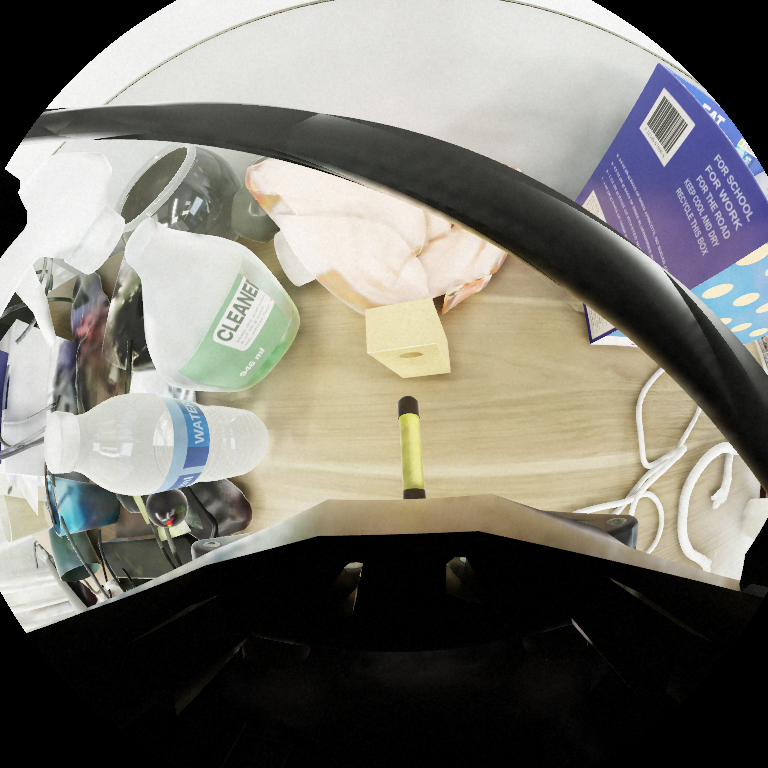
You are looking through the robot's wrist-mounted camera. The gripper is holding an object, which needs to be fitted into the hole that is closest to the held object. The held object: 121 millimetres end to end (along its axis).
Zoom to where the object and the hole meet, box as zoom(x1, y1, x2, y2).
zoom(360, 330, 530, 500)
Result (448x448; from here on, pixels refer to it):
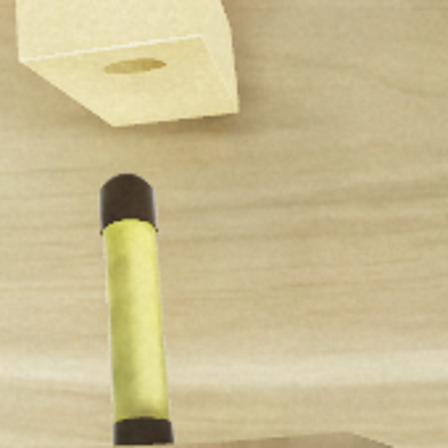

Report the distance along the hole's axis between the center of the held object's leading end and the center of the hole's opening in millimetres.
27.6 mm

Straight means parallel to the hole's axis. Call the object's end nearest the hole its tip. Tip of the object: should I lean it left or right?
Left.

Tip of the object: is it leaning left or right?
Right.

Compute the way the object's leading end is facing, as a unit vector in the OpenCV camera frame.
[0.02, -0.83, 0.56]

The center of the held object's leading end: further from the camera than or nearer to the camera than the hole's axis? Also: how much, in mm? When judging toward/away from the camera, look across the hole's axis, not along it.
Can't tell exactly from this view: probably between 0.0 mm and 11.0 mm further. A closer look or another angle would help.

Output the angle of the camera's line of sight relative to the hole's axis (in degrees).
75 degrees

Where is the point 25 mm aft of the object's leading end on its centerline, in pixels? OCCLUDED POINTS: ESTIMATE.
(126, 276)

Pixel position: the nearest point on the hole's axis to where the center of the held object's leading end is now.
(142, 178)

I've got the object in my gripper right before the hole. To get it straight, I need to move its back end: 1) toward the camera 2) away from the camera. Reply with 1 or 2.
2

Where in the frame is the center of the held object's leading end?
(124, 181)

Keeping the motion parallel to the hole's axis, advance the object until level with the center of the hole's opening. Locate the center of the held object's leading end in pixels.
(116, 70)

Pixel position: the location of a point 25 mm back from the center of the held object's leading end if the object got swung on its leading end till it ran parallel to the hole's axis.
(131, 285)
